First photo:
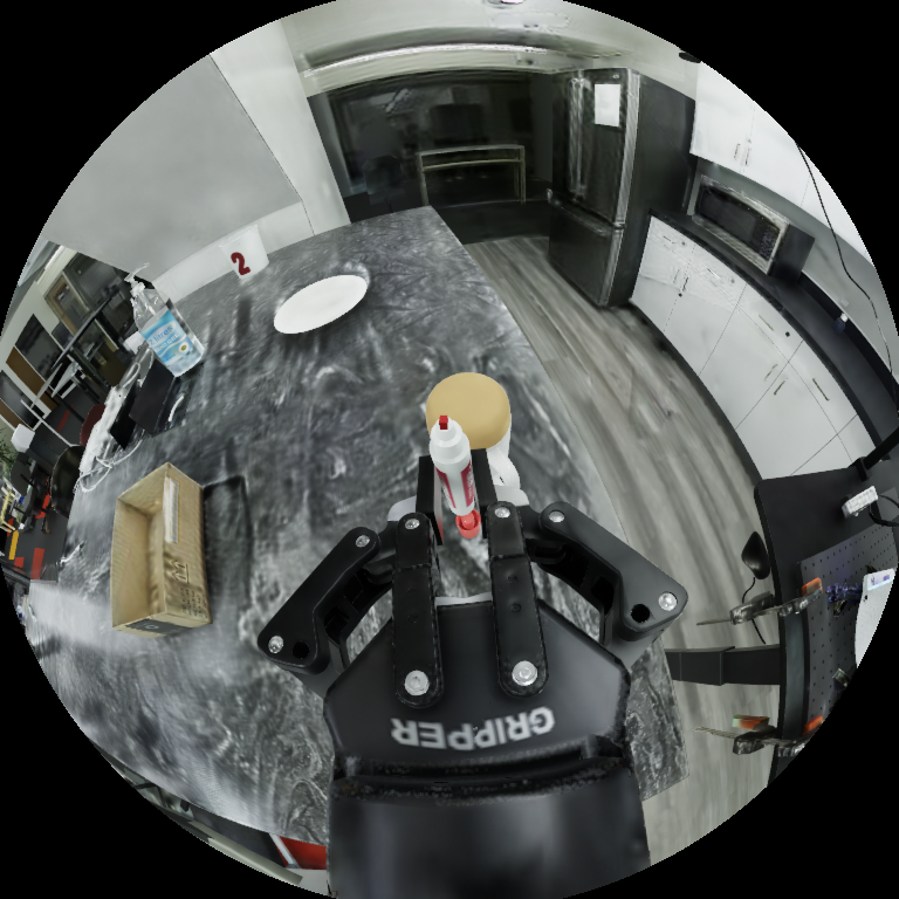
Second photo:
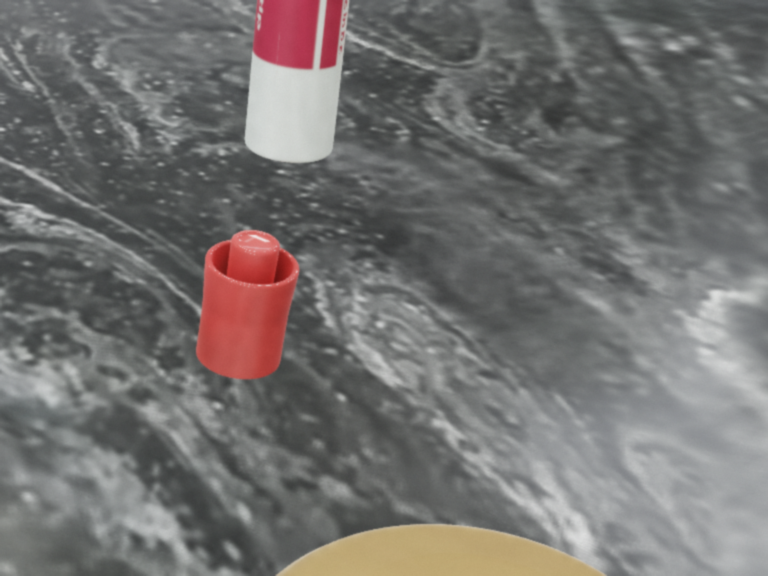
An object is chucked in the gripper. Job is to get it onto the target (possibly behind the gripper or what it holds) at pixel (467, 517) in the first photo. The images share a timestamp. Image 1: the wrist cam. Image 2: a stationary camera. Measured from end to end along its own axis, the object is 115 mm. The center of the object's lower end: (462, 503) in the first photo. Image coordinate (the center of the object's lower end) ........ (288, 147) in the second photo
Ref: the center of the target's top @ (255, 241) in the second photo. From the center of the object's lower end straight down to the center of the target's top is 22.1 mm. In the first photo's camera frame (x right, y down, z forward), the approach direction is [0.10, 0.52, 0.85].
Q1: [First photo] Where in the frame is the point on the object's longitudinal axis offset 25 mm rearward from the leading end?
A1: (459, 493)

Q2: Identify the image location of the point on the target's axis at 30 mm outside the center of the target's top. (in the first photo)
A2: (465, 502)

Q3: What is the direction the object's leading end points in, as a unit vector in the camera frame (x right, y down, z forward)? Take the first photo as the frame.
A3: [0.09, 0.42, 0.90]

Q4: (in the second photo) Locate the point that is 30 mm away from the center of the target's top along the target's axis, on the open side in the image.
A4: (277, 105)

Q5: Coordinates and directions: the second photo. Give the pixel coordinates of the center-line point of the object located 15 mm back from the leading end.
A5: (295, 73)

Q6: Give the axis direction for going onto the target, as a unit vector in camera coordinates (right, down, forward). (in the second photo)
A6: [-0.16, 0.85, 0.50]

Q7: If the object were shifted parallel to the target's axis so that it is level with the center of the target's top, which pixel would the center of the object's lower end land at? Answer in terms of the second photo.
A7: (272, 246)

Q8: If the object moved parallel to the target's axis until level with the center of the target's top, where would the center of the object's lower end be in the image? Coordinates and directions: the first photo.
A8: (464, 514)

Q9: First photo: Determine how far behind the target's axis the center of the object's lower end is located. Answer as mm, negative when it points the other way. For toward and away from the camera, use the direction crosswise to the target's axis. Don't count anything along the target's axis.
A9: 2.8

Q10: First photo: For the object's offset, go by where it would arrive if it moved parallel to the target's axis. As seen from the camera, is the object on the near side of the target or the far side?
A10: far

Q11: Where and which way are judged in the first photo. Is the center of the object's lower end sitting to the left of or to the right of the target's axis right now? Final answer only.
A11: left

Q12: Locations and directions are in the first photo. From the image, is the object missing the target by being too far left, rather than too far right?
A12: Yes

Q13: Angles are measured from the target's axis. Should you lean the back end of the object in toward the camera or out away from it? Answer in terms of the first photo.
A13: away

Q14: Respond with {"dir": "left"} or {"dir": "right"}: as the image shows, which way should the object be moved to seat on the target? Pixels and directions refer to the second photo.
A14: {"dir": "left"}

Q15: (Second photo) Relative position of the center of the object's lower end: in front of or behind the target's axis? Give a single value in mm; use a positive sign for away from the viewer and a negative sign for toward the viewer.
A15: -1.2

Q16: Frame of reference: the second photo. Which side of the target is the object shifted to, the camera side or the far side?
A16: The camera side, 1.2 mm.
